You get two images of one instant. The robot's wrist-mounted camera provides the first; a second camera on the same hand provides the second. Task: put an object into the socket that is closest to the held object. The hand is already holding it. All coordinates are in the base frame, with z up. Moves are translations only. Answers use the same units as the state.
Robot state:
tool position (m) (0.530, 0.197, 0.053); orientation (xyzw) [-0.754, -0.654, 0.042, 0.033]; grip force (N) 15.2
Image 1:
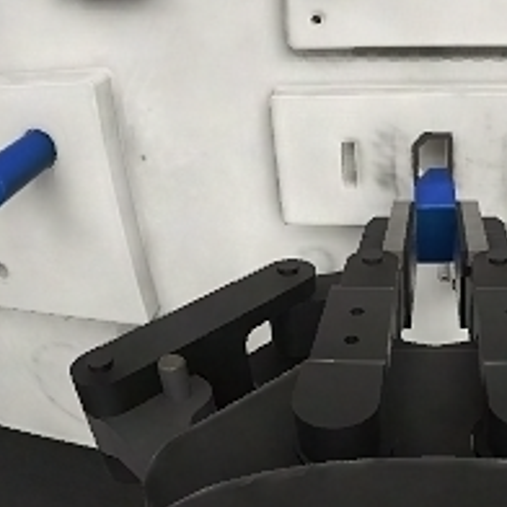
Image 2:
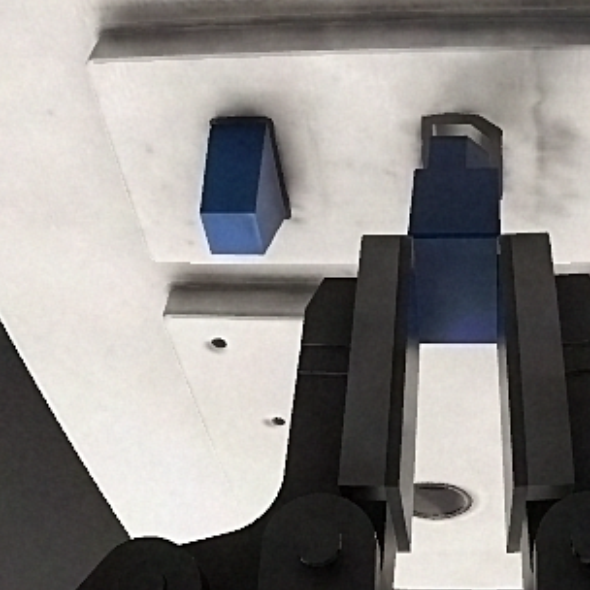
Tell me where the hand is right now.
(0.530, 0.197, 0.053)
